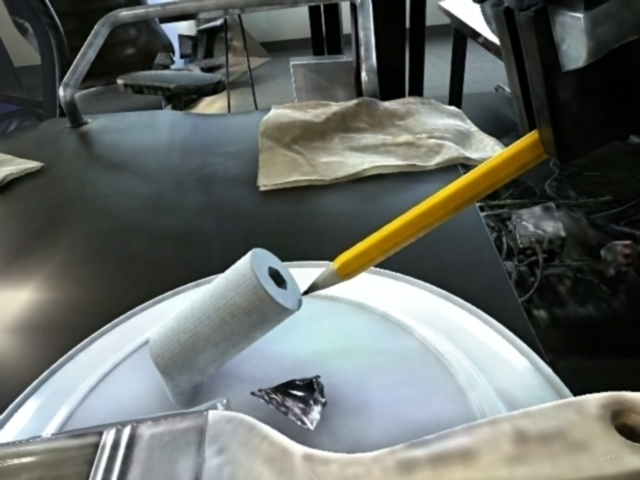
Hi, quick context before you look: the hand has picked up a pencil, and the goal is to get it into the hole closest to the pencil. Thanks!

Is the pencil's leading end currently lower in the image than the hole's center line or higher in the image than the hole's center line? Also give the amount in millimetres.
lower, 8.1 mm
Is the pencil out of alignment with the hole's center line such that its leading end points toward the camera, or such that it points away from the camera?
toward
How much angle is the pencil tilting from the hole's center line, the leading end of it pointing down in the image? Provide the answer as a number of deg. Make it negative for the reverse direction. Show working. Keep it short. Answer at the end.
Leading end at (301, 295)
50 mm back along its center line: (452, 200)
If it were straight, that would be at (444, 188)
The difference has a component of 14.2 px down in the image
At about 3.79 px/mm, that's 14.2 / 3.79 = 3.7 mm
Its back end leans asin(3.7 / 50) = 4° that way, so its leading end points up in the image
Final answer: -4
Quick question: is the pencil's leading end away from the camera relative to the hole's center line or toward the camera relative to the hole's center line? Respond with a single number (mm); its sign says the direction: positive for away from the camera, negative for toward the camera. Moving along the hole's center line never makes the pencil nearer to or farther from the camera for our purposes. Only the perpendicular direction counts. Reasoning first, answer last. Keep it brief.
Leading end at (301, 295), hole at (277, 278)
Gap along the axis ≈ 0.7 mm
Pushed straight in, it lands at (299, 296)
Its miss has a component of 6.7 px away from the camera
Scale that way ≈ 1.35 px/mm
Offset = 6.7 / 1.35 = 5.0 mm
Final answer: 5.0
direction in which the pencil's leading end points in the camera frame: [-0.81, 0.54, 0.23]
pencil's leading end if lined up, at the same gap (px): (279, 276)
